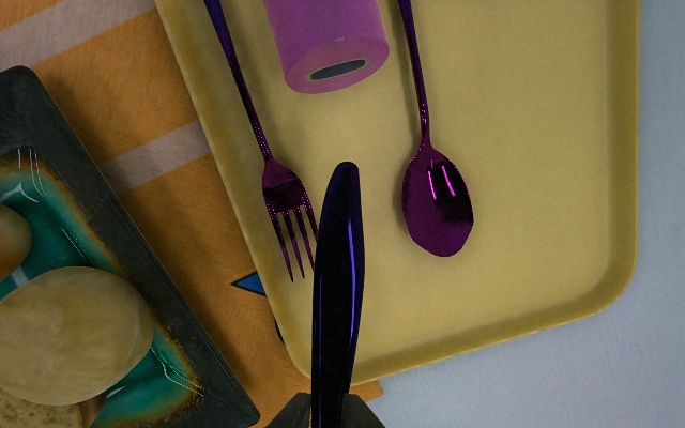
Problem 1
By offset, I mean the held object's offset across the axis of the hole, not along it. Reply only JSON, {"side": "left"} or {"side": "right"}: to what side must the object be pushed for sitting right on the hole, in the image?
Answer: {"side": "right"}
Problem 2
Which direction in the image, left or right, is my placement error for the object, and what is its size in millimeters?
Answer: Left, 4.9 mm
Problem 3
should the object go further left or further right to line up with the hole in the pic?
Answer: further right
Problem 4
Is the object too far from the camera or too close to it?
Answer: Too close to the camera, by 1.9 mm.
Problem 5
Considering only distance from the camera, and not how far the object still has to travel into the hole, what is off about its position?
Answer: It is too close to the camera
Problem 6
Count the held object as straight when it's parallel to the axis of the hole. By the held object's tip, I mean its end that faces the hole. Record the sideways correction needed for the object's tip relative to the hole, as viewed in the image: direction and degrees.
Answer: Left, 20°
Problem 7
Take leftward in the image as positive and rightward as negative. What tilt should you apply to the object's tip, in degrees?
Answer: 20°
